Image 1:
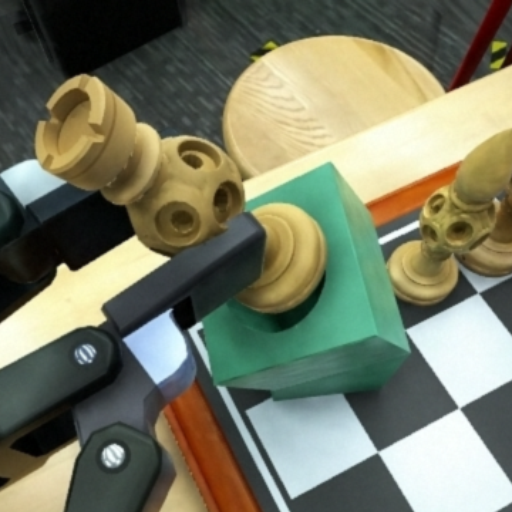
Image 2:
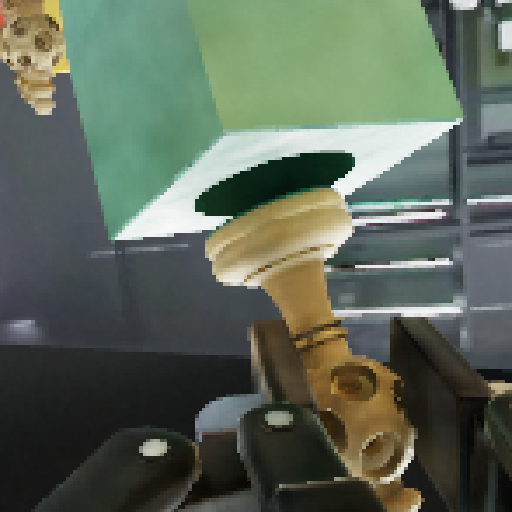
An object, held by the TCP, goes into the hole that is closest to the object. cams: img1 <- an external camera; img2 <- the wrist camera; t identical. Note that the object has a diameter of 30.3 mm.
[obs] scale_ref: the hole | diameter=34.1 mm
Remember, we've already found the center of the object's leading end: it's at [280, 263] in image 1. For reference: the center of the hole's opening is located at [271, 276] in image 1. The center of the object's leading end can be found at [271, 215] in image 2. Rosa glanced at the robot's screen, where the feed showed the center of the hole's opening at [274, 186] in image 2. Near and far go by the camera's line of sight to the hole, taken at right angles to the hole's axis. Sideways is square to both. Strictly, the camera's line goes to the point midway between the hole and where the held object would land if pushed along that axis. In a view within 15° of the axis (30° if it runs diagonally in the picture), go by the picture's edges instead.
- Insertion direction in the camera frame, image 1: [0.49, 0.12, 0.86]
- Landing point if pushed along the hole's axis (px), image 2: [265, 195]
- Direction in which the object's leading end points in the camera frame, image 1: [0.53, 0.18, 0.83]

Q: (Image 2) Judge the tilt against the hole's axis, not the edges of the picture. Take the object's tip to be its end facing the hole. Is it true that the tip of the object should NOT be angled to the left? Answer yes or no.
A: yes

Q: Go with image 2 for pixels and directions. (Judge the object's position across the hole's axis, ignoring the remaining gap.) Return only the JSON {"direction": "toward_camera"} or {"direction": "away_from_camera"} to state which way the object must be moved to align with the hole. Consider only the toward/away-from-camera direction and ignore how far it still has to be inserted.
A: {"direction": "toward_camera"}
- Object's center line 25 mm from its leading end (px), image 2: [315, 329]
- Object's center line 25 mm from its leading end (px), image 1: [233, 231]
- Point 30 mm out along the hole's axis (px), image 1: [217, 248]
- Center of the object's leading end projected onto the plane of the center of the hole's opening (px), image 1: [286, 267]

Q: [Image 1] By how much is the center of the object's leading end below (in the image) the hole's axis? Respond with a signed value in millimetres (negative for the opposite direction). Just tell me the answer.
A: -4.6

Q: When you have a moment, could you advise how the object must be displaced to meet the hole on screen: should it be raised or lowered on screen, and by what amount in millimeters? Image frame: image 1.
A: Lowered, 4.6 mm

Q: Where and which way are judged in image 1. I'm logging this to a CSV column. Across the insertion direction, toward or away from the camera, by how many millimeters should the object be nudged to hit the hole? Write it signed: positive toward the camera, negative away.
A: -3.0

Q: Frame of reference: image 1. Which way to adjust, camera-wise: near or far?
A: Far.
